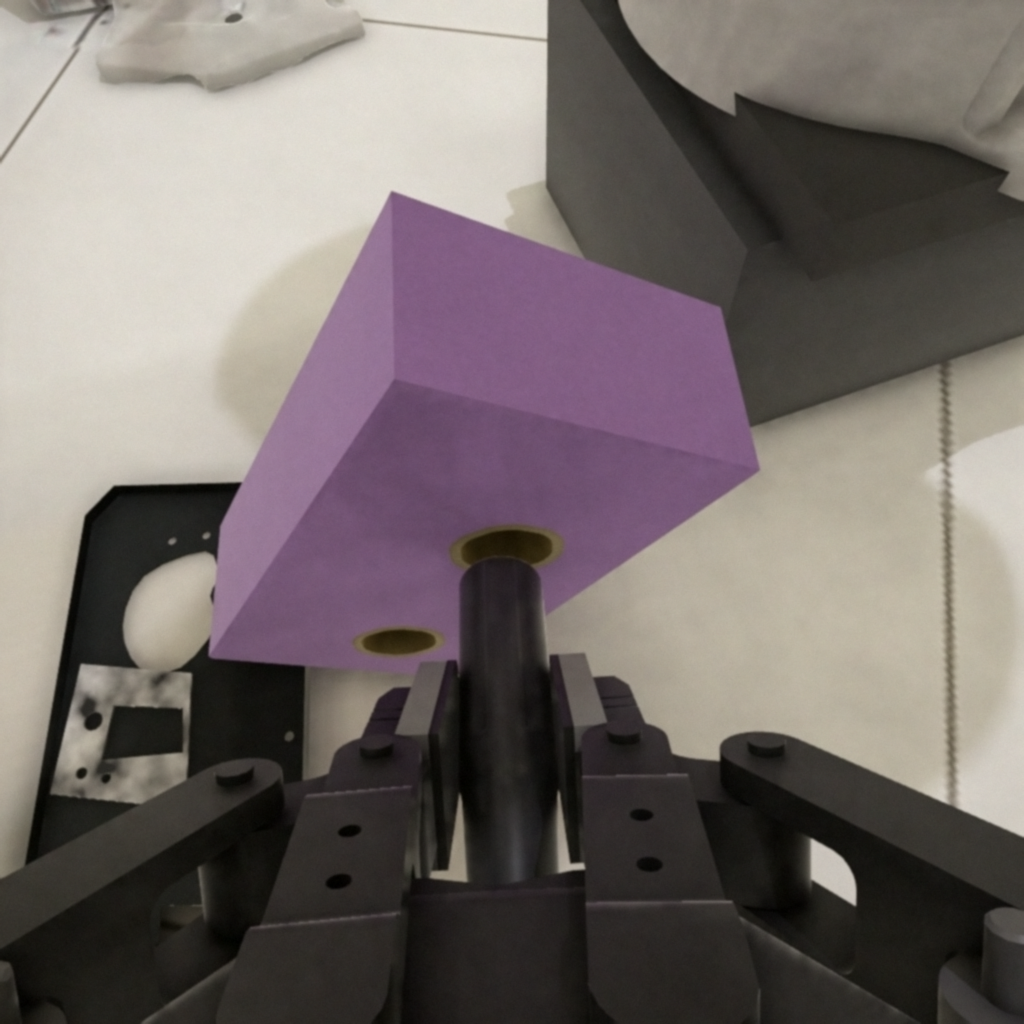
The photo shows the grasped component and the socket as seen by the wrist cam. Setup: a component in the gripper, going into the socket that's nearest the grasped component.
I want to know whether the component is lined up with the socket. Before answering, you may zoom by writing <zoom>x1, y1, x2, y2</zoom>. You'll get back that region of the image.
<zoom>300, 500, 690, 890</zoom>
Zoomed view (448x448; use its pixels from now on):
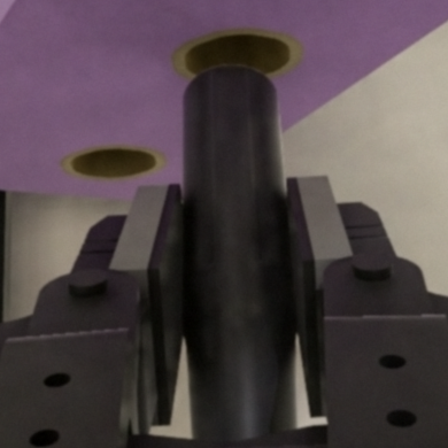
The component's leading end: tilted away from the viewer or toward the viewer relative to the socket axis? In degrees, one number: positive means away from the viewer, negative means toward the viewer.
16
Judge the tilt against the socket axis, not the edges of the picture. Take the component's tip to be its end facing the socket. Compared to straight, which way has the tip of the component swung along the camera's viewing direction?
Away from the camera
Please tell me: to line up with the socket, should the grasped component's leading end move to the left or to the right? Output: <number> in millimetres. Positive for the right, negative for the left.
1.9
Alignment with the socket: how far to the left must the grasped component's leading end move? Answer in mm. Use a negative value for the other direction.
-1.9
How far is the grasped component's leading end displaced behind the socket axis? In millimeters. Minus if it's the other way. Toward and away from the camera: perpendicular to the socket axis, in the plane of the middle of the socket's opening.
0.1
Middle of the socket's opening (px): (237, 58)
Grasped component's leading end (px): (229, 86)
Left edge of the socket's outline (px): (183, 62)
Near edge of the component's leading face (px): (227, 58)
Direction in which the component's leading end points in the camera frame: [-0.04, -0.73, 0.69]
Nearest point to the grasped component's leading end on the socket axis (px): (239, 85)
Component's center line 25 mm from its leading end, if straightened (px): (239, 216)
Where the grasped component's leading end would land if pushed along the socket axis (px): (227, 59)
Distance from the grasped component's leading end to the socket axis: 1.9 mm
